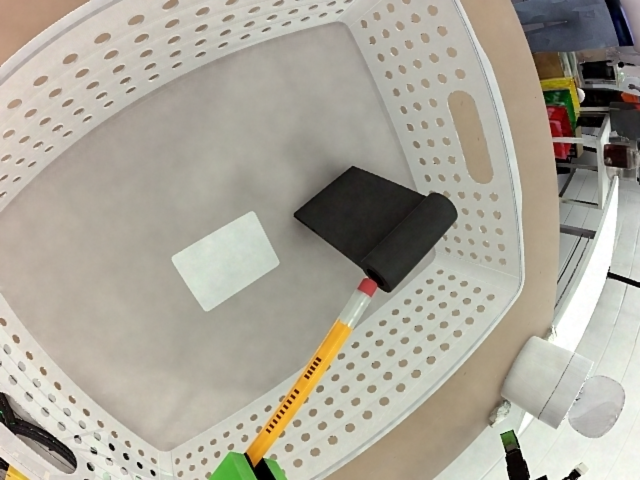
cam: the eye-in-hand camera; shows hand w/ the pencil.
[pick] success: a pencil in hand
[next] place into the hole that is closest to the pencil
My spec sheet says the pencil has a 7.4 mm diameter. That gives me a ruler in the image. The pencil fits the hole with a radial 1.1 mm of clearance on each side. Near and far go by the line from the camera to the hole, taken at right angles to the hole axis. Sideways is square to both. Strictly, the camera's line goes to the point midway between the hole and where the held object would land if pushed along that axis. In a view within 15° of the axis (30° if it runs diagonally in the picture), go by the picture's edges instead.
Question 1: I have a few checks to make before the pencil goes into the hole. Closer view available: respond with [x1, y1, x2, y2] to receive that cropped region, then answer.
[320, 230, 420, 330]
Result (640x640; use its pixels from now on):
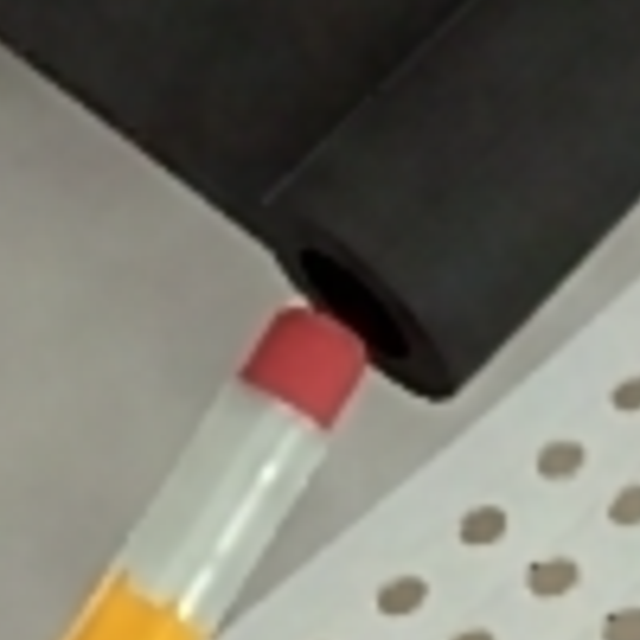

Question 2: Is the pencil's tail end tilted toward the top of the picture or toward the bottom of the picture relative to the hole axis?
down

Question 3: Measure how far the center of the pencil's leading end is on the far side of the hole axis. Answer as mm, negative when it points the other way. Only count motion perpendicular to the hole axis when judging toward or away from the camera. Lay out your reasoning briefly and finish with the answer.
Leading end at (330, 326), hole at (353, 304)
Gap along the axis ≈ 3.3 mm
Pushed straight in, it lands at (368, 289)
Its miss has a component of 20.9 px nearer to the camera
Scale that way ≈ 4.27 px/mm
Offset = 20.9 / 4.27 = 4.9 mm
Answer: -4.9

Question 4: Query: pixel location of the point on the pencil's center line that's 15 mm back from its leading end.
(202, 535)

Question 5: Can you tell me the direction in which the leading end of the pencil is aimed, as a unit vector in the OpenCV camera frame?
[0.54, -0.82, 0.21]

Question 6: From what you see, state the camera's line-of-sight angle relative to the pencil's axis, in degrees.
80°

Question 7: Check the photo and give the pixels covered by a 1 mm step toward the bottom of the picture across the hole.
15.4

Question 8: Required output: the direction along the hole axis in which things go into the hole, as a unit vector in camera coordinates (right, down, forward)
[0.73, -0.64, 0.21]

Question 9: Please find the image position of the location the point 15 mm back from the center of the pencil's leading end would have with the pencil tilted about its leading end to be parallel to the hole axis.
(154, 495)
